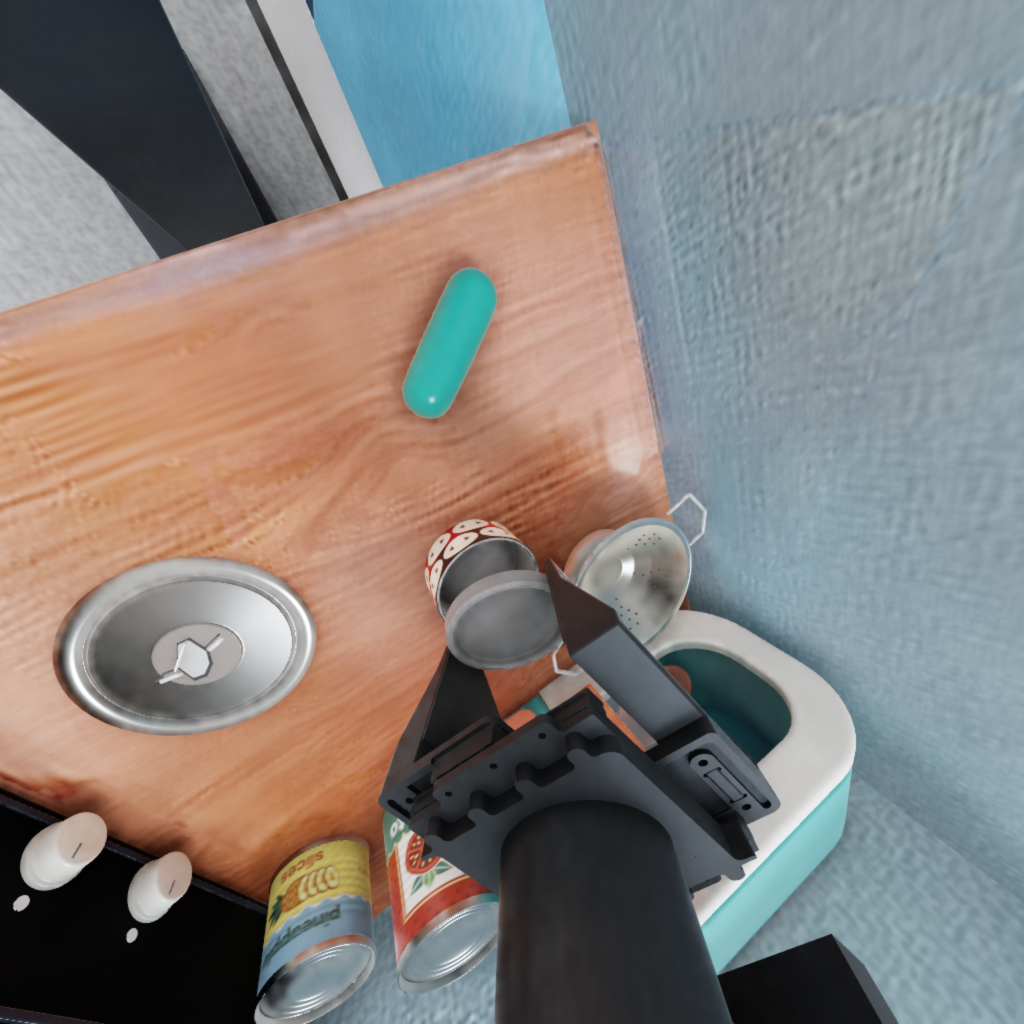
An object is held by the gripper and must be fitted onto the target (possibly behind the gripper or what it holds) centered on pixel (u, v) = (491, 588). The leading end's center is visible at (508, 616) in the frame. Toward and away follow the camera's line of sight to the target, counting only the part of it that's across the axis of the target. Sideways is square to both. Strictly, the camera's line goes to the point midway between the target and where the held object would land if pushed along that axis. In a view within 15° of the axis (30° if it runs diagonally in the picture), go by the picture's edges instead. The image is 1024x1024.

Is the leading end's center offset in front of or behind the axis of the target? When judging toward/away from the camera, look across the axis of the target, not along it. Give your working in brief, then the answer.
Leading end at (508, 616), target at (491, 588)
Gap along the axis ≈ 19.3 mm
Pushed straight on, it lands at (494, 598)
Its miss has a component of 10.2 px away from the viewer
Scale that way ≈ 1.39 px/mm
Offset = 10.2 / 1.39 = 7.3 mm
Answer: behind
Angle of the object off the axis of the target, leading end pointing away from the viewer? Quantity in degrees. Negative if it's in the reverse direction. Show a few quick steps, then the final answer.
Leading end at (508, 616)
10 mm back along its center line: (512, 631)
If it were straight, that would be at (516, 627)
The difference has a component of 1.6 px away from the viewer
At about 1.46 px/mm, that's 1.6 / 1.46 = 1.1 mm
Its back end leans asin(1.1 / 10) = 6° that way, so its leading end points toward the viewer
Answer: -6
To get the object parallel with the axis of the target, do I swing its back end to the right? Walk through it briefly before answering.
Leading end at (508, 616)
10 mm back along its center line: (512, 631)
If it were straight, that would be at (516, 627)
The difference has a component of 5.7 px to the left
At about 1.99 px/mm, that's 5.7 / 1.99 = 2.9 mm
Its back end leans asin(2.9 / 10) = 17° that way, so its leading end points to the right
Answer: yes
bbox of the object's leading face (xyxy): [444, 568, 568, 656]
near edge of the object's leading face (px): (478, 579)
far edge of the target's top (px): (515, 622)
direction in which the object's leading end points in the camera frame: [-0.21, -0.54, 0.81]
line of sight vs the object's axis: 51 degrees
